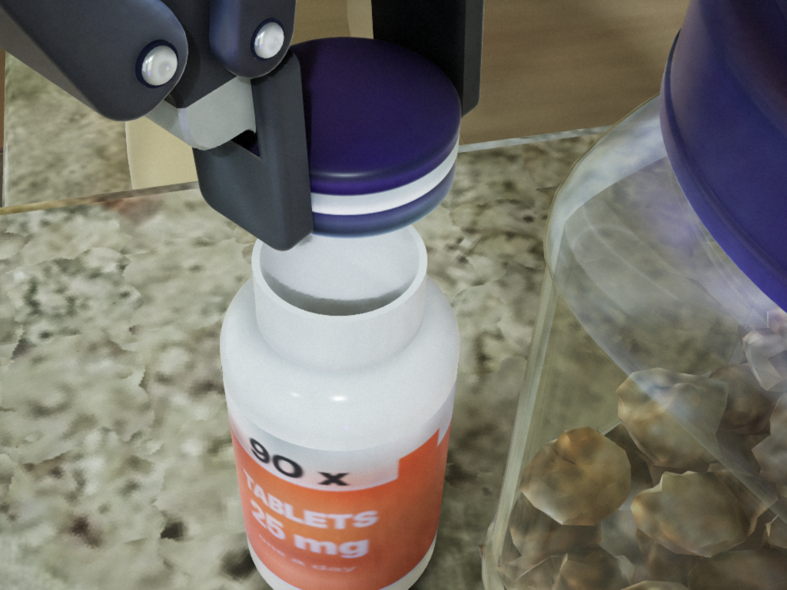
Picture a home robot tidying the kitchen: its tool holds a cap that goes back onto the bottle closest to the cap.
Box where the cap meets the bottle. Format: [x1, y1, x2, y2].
[160, 70, 480, 390]
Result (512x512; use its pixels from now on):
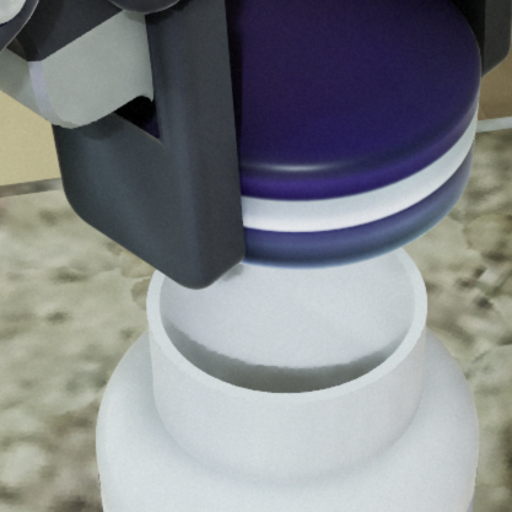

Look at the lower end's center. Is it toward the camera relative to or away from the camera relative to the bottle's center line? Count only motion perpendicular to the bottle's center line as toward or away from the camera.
away

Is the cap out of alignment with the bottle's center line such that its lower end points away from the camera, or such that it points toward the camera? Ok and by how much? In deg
1.1° away

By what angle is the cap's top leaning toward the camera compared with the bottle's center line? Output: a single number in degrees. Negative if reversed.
1.1

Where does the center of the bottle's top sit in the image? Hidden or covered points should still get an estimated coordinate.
x=287, y=298

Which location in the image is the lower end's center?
x=298, y=150

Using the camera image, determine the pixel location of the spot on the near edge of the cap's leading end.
x=300, y=273

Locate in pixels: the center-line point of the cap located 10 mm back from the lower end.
x=297, y=80

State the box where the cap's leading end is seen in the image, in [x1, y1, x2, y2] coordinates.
[123, 44, 471, 273]

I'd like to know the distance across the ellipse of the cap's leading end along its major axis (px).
349

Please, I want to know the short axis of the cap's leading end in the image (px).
228

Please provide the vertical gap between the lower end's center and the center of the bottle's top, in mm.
19.0

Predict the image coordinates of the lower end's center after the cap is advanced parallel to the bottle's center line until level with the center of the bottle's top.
x=299, y=270
